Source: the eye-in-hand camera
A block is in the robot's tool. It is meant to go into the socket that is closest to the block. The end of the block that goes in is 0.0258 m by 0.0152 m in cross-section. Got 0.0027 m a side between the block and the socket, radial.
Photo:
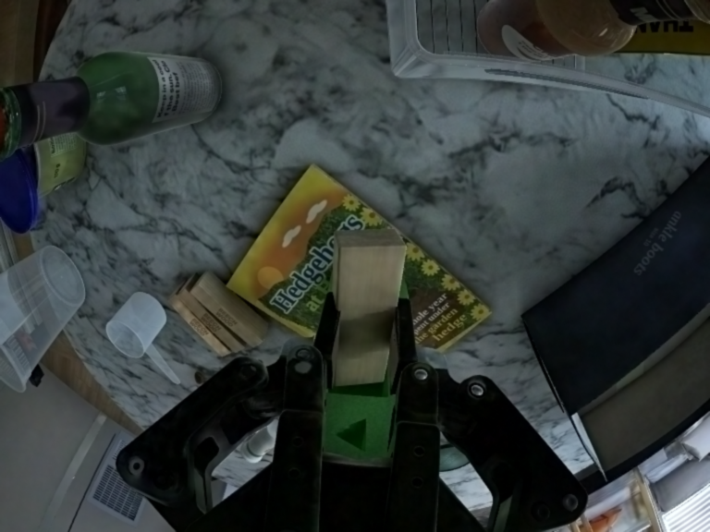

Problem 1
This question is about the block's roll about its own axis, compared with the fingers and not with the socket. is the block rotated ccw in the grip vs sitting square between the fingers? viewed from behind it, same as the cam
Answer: yes
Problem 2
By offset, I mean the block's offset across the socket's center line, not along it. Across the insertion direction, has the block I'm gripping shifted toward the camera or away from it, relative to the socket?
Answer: It has shifted away from the camera.
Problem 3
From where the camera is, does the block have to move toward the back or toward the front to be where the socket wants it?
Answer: front
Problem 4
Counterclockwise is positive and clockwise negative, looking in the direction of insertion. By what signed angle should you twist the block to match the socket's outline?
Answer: -12°
